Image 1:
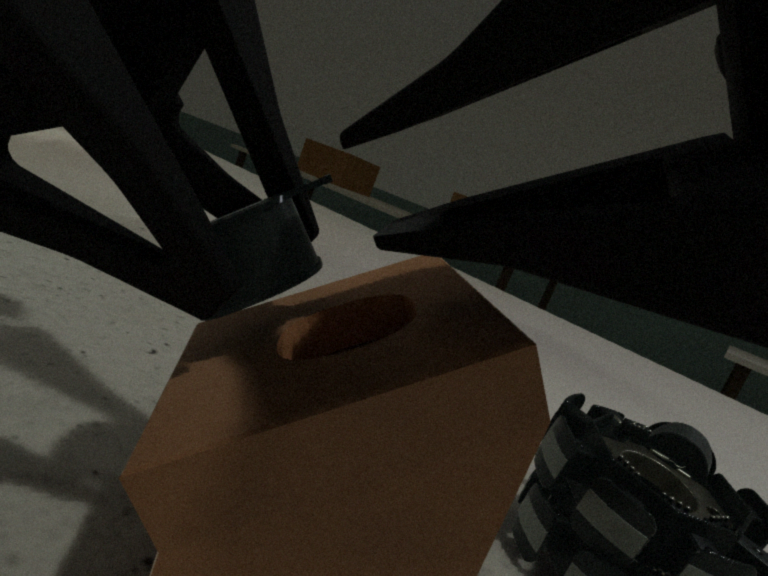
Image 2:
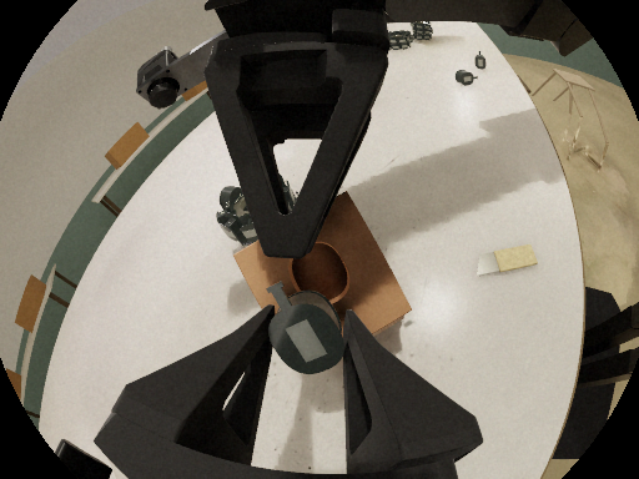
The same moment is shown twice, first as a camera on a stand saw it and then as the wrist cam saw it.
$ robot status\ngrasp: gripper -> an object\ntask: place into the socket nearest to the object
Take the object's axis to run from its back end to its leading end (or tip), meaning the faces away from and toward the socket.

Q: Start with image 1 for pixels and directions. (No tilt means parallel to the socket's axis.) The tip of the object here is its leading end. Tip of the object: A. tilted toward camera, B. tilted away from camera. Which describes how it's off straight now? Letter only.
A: A
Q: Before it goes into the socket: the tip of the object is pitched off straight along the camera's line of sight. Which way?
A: Toward the lens
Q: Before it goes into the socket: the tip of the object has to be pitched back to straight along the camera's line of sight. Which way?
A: Away from the lens
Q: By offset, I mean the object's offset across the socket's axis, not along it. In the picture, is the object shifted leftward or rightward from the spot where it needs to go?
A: It's shifted leftward.
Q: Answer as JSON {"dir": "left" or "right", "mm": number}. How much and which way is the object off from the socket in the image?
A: {"dir": "left", "mm": 16.4}
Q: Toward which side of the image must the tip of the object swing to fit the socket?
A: Left
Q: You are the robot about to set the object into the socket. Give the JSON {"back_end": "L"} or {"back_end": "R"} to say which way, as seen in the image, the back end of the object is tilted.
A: {"back_end": "L"}
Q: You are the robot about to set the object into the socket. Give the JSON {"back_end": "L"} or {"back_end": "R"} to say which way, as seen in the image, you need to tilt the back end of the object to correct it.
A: {"back_end": "R"}
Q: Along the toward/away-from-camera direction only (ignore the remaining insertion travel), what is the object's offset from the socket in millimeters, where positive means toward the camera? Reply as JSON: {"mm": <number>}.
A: {"mm": -16.6}
